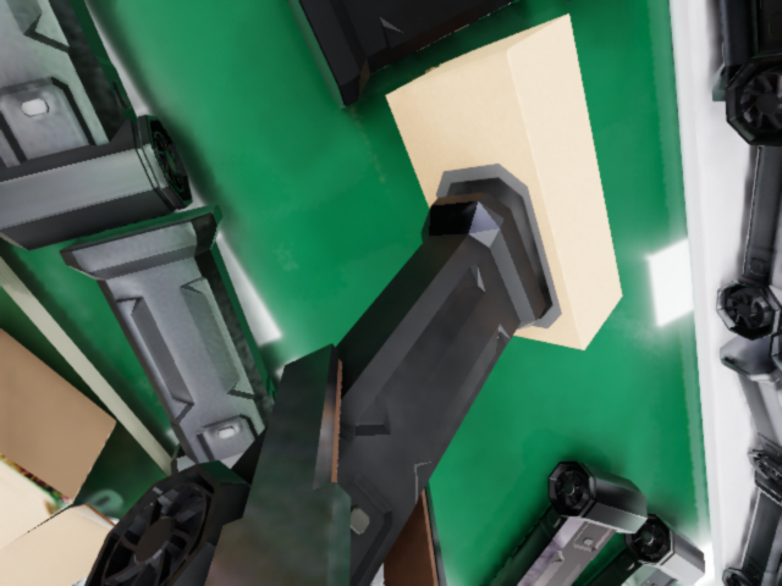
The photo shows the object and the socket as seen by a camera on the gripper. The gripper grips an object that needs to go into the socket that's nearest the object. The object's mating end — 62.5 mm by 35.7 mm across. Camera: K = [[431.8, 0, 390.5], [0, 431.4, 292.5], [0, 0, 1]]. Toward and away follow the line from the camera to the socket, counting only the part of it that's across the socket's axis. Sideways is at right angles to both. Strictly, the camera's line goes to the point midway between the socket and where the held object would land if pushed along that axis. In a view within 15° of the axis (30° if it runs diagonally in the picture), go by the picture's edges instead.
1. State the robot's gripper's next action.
Tilt the object's back end 8 degrees toward the top of the picture, pivoting on its leading end. Then slide it straight in.
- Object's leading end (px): [489, 259]
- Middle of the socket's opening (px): [497, 252]
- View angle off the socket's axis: 48 degrees
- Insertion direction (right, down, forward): [0.66, -0.58, 0.48]
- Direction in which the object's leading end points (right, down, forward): [0.55, -0.67, 0.49]
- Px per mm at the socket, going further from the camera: 1.7
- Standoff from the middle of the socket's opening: 5.2 mm
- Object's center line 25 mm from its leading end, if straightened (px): [453, 295]
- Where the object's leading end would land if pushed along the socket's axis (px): [496, 252]
